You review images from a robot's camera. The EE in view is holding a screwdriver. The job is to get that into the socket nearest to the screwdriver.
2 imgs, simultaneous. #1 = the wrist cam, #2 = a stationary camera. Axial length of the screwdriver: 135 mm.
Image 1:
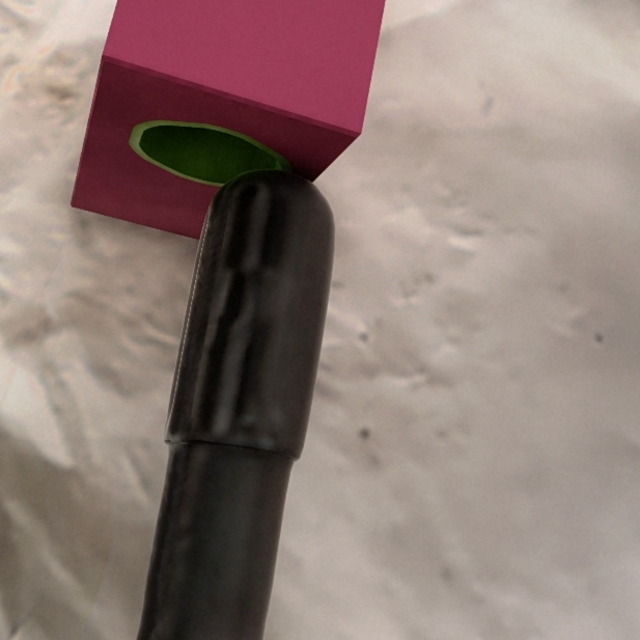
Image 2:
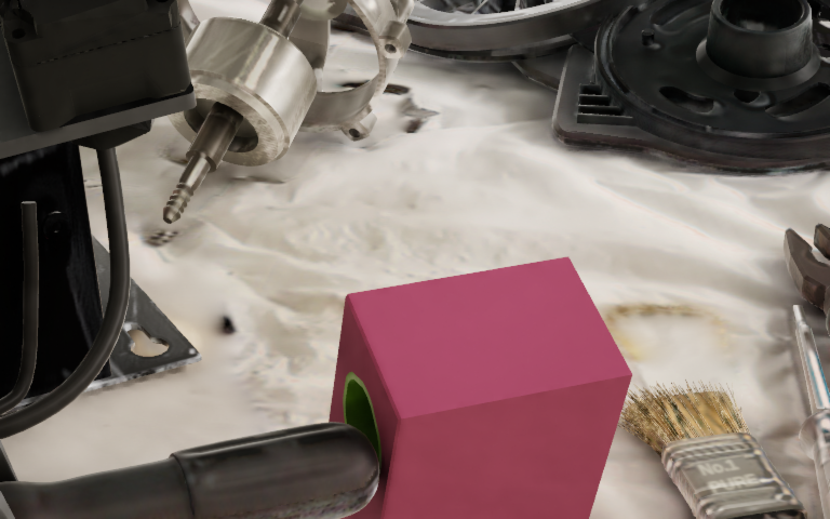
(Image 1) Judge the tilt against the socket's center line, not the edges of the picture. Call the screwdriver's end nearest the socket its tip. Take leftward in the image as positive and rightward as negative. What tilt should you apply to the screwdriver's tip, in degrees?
-2°
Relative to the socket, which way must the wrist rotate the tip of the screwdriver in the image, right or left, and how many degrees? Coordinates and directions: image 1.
Right, 2 degrees
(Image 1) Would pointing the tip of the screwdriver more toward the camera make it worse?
No
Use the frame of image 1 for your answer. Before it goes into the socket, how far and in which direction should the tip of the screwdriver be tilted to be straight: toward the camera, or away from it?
2° toward the camera
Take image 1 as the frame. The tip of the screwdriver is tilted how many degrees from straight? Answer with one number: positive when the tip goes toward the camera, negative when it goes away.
-2°
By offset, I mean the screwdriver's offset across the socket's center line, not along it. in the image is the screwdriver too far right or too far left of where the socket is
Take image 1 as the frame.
too far right
